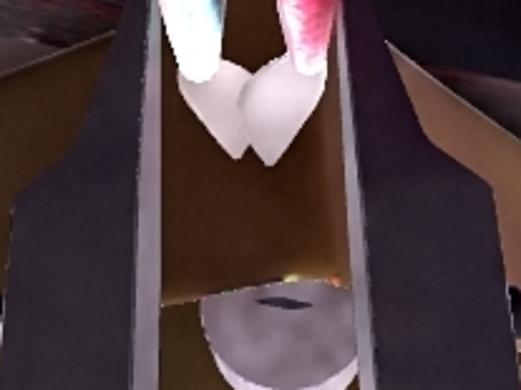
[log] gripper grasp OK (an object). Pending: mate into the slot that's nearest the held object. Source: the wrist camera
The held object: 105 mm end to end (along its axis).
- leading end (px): [253, 161]
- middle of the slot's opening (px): [284, 303]
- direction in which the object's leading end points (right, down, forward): [0.09, 0.51, 0.85]
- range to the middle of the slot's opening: 26.4 cm
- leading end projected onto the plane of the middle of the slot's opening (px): [274, 305]
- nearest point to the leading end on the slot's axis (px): [267, 158]
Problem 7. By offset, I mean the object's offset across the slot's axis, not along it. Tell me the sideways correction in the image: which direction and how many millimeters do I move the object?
Right, 2.4 mm
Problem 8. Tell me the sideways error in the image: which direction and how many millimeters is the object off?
Left, 2.4 mm
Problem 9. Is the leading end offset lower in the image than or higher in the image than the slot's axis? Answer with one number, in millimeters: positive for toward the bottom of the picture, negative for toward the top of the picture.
+0.5
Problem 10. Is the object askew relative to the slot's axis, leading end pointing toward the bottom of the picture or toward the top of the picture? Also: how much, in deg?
1° down
